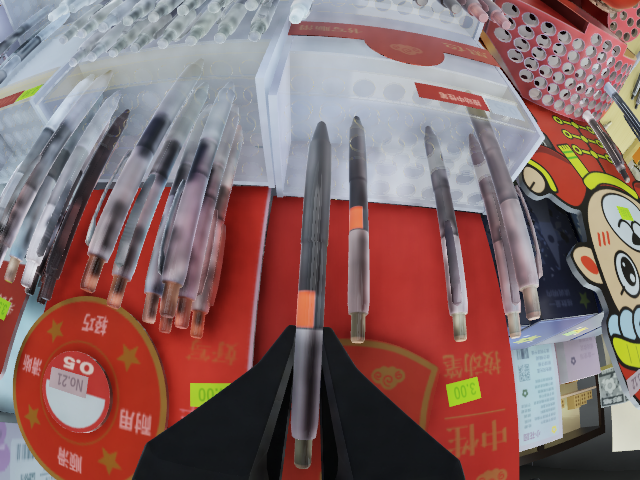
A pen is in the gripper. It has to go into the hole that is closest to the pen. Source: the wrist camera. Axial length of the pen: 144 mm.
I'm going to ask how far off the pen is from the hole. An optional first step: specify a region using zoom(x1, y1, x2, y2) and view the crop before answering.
zoom(250, 60, 380, 190)
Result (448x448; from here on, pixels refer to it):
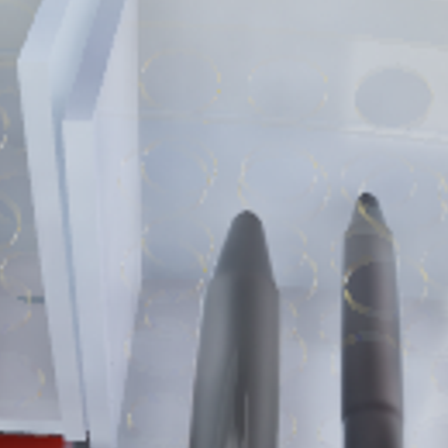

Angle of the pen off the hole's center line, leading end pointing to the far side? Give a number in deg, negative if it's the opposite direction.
-14

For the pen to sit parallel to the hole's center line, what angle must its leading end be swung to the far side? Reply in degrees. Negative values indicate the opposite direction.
14

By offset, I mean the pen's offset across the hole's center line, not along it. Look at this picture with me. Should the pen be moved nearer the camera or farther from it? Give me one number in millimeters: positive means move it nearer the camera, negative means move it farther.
-3 mm

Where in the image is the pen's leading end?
(247, 215)

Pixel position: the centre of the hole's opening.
(283, 191)

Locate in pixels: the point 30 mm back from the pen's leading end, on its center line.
(235, 410)

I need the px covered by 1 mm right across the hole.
7.0

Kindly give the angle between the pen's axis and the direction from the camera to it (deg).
51°

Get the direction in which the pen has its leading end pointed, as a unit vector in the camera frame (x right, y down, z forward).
[0.05, -0.96, 0.29]

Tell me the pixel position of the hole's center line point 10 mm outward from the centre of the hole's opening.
(282, 233)

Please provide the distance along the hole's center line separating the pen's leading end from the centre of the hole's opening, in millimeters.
10 mm

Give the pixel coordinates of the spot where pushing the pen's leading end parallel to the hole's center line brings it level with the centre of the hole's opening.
(250, 172)

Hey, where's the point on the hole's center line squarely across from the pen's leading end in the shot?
(282, 235)

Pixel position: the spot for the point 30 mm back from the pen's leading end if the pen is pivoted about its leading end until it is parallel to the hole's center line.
(236, 374)
